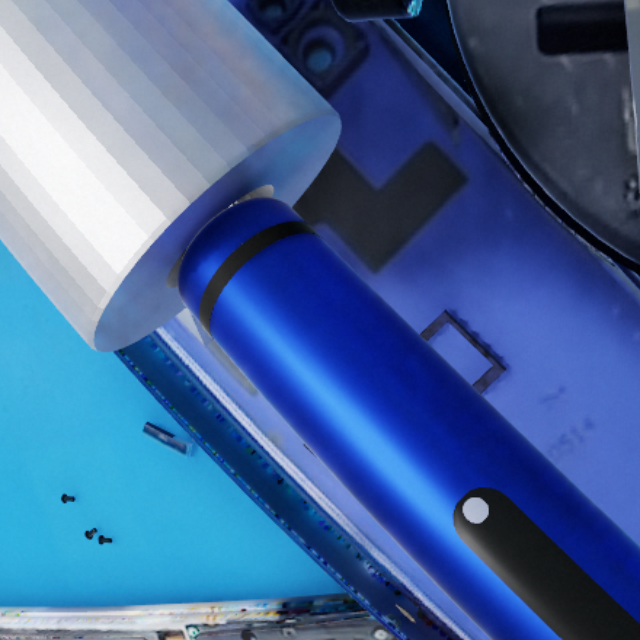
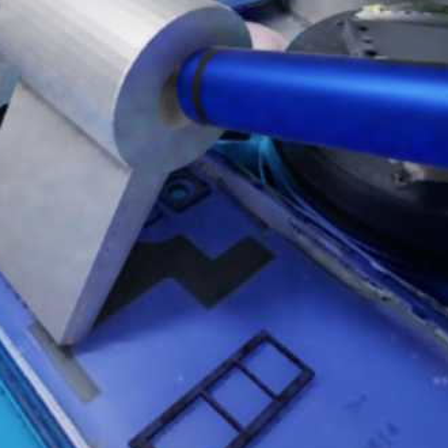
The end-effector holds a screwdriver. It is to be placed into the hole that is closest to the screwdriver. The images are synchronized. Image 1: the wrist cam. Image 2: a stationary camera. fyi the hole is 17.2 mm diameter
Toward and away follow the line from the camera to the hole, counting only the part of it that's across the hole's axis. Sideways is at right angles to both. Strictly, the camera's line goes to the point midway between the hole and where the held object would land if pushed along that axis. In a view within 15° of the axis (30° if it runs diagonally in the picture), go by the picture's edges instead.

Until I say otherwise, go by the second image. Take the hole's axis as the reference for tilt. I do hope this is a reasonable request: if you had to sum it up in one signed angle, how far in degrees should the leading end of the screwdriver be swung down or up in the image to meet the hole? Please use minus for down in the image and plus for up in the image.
+18°

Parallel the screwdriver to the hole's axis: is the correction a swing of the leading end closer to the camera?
yes

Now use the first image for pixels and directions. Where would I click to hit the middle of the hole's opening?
(220, 237)

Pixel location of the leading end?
(229, 246)

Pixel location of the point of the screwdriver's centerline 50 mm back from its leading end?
(545, 574)

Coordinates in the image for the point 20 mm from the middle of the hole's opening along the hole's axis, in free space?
(337, 360)

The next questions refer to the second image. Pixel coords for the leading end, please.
(199, 84)

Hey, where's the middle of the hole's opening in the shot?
(188, 92)

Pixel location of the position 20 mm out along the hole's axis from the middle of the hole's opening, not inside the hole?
(256, 137)

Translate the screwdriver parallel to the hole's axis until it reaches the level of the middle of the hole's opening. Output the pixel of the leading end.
(192, 80)

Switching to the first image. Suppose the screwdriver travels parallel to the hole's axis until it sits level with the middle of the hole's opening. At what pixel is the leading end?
(216, 233)

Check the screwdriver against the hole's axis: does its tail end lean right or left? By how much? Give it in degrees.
0°

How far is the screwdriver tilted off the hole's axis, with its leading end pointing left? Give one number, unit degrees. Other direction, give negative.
0
